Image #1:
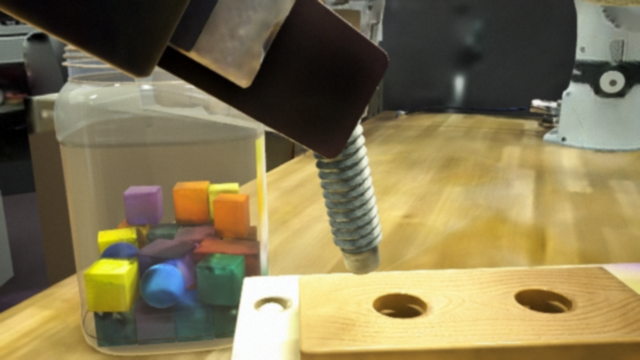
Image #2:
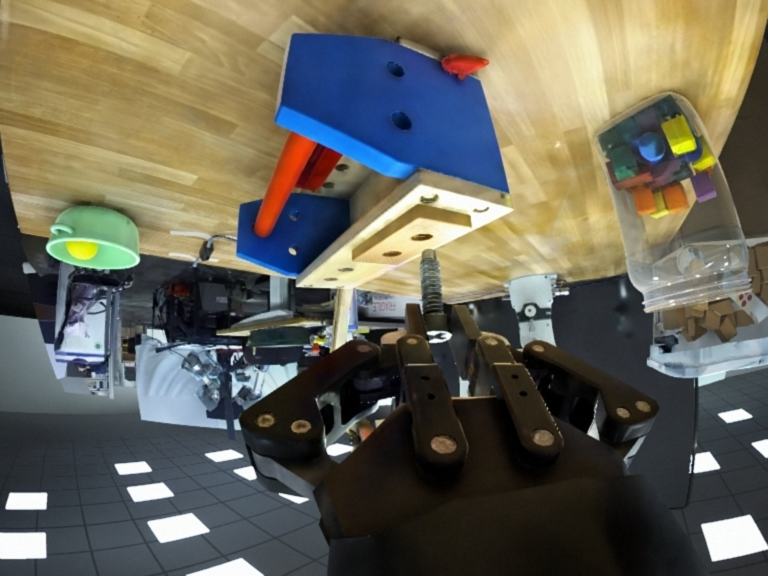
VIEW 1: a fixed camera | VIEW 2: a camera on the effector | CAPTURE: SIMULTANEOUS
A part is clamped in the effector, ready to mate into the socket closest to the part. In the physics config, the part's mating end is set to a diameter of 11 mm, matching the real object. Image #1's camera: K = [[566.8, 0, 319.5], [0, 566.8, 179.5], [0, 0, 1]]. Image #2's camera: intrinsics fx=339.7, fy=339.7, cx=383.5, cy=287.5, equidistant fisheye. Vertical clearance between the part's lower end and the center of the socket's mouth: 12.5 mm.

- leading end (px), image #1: (363, 265)
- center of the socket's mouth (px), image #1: (399, 304)
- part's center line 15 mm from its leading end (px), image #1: (352, 211)
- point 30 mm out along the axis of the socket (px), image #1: (403, 188)
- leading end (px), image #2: (428, 252)
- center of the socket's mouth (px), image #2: (422, 237)
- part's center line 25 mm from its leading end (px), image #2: (431, 291)
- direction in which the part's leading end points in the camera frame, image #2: [0.00, -0.90, 0.44]
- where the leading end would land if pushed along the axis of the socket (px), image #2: (426, 231)
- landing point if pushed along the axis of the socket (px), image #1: (363, 313)

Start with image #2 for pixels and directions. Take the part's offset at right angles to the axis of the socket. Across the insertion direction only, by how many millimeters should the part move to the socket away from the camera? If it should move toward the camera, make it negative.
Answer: +9.9 mm

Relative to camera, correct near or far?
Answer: Far

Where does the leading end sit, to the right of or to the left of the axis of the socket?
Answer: right

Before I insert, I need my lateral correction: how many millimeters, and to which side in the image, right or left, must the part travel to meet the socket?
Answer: 2.9 mm, left

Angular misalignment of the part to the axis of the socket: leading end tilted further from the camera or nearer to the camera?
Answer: further

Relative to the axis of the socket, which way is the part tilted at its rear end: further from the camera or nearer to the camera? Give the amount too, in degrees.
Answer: 15.6° nearer

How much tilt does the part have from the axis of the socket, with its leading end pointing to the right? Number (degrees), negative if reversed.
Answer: 1.1

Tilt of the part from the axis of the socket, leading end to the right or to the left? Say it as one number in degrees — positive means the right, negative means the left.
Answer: 1.1

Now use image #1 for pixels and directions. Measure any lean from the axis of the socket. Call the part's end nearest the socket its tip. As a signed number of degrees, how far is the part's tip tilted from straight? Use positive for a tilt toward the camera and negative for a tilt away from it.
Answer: -12.2°

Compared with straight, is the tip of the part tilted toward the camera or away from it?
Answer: The tip is tilted 12.2° away from the camera.
